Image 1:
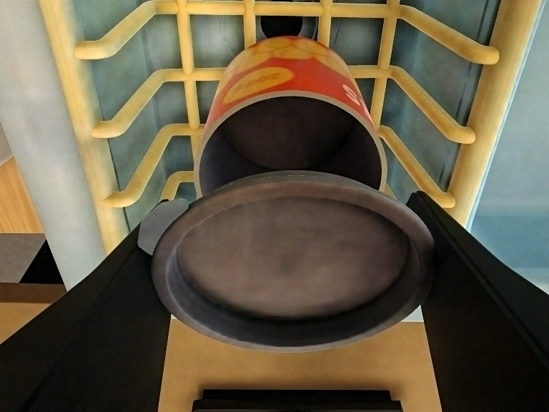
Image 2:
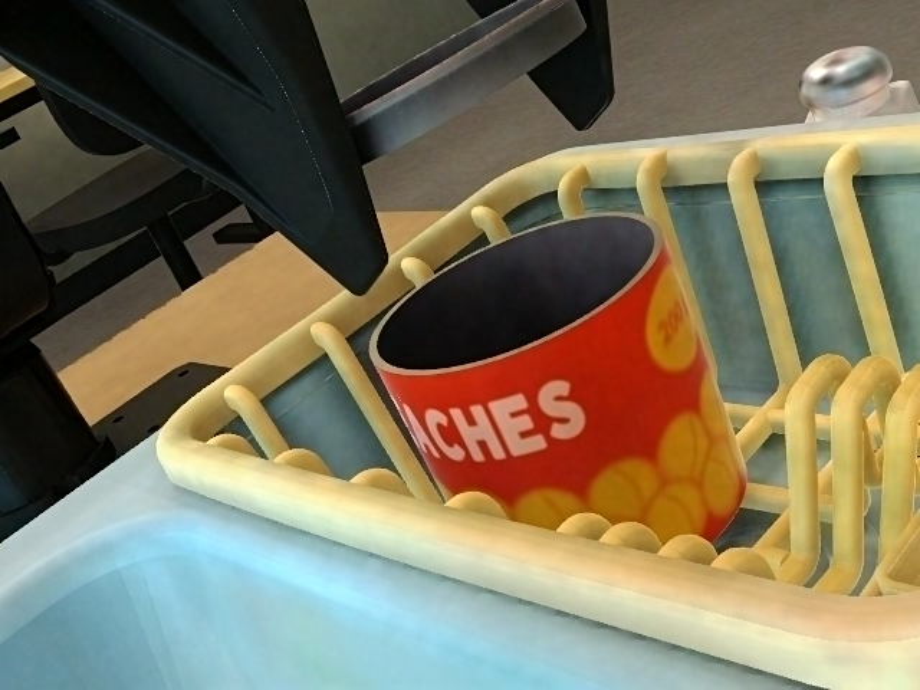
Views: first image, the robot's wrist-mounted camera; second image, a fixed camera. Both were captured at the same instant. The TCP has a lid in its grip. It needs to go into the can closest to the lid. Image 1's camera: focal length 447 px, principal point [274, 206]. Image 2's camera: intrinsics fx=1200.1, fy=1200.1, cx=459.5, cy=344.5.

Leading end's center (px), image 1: [292, 258]
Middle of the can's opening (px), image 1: [289, 181]
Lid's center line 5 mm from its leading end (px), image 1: [292, 274]
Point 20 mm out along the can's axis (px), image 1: [291, 219]
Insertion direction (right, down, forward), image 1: [0.00, -0.59, 0.81]
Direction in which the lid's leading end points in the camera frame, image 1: [-0.01, -0.70, 0.71]
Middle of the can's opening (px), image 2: [513, 289]
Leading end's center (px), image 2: [445, 104]
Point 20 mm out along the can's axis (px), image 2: [473, 199]
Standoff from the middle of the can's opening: 0.039 m
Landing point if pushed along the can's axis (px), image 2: [525, 288]
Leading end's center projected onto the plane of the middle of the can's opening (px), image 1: [288, 173]
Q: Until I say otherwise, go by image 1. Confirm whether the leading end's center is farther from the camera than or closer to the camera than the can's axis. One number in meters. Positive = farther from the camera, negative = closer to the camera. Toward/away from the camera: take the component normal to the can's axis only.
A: -0.003
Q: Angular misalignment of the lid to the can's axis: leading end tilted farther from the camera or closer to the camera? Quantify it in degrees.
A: Closer, 8°
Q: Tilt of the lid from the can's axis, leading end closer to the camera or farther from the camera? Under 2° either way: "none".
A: Closer
